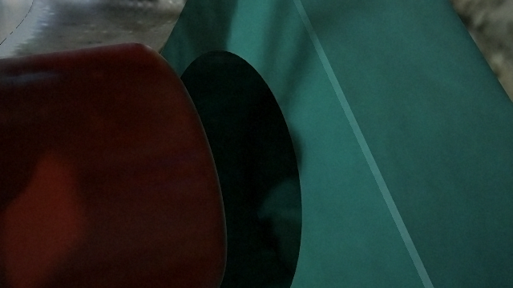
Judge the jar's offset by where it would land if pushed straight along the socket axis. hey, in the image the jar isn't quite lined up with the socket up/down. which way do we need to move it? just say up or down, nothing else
down
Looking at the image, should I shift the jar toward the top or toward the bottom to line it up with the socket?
Shift it toward the bottom of the image.
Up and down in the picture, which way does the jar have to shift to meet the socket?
Down
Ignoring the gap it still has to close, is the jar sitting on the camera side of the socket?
No
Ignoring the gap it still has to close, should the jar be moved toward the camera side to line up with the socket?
Yes
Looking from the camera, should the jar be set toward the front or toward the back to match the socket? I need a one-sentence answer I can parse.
It should be set toward the front.
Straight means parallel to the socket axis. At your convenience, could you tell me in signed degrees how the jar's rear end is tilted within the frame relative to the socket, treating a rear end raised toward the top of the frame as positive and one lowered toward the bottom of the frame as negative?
-8.7°
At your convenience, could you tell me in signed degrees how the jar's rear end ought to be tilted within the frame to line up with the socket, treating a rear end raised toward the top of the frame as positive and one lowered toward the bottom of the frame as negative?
+8.7°
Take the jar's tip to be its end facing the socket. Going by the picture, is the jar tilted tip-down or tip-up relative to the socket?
tip-up
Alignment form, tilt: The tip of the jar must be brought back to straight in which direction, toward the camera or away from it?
The tip must be brought back 6.4° away from the camera.
